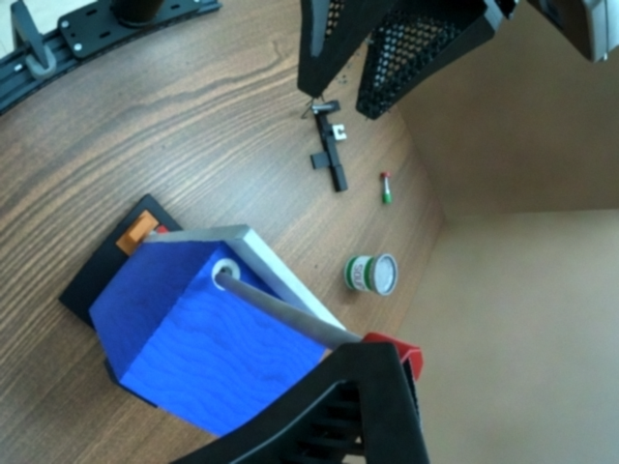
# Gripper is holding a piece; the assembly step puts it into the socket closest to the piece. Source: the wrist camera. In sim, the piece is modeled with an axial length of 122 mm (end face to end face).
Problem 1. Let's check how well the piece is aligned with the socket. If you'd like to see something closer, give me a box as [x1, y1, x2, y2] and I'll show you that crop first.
[160, 220, 260, 320]
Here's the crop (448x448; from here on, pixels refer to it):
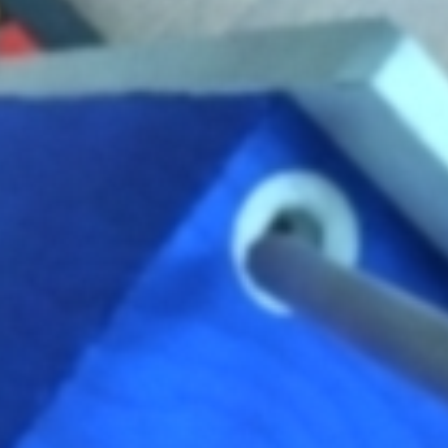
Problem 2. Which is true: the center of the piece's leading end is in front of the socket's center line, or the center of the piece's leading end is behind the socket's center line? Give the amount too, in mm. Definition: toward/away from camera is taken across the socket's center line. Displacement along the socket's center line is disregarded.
in front, 8.2 mm
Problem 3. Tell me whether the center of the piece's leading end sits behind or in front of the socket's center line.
in front
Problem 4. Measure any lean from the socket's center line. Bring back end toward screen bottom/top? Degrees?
Toward screen top, 8°
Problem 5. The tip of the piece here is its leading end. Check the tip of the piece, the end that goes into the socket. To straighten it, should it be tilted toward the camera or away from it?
Toward the camera
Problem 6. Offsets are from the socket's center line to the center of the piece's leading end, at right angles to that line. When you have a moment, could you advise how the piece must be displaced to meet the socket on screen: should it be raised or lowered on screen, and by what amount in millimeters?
Raised, 2.0 mm
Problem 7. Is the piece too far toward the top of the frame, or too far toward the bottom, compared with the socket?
Too far toward the bottom
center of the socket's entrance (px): (297, 243)
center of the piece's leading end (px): (255, 252)
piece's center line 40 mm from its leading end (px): (407, 338)
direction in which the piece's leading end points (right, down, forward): [-0.62, -0.09, 0.78]
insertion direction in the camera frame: [-0.68, 0.04, 0.73]
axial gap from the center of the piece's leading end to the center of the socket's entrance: 4.9 mm
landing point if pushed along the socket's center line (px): (238, 249)
